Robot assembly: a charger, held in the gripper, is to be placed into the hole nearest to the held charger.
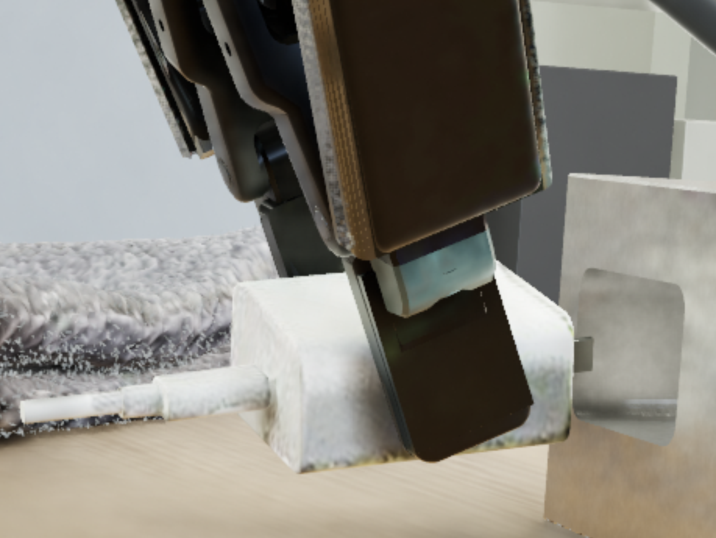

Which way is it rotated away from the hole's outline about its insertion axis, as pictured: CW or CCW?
CW
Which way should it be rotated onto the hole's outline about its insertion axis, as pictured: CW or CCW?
CCW
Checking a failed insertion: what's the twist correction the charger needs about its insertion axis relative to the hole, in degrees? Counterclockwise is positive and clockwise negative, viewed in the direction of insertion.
12°
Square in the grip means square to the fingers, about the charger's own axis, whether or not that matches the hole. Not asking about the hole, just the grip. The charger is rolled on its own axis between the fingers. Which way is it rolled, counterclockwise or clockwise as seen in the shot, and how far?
Clockwise, 5°
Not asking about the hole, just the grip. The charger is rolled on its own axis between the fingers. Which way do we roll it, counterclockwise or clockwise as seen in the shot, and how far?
Counterclockwise, 5°
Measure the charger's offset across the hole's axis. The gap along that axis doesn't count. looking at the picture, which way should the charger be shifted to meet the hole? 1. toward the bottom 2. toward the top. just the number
1
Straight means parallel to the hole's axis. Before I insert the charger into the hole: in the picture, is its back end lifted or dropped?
Dropped
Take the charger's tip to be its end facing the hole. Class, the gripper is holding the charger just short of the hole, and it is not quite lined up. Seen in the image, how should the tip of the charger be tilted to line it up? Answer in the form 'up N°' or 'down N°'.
down 8°
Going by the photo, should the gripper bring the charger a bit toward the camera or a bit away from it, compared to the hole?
A bit toward the camera, 9.5 mm.
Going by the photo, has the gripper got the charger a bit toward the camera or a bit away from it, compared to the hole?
A bit away from the camera, 9.5 mm.
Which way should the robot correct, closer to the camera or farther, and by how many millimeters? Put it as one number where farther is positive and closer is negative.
-9.5 mm
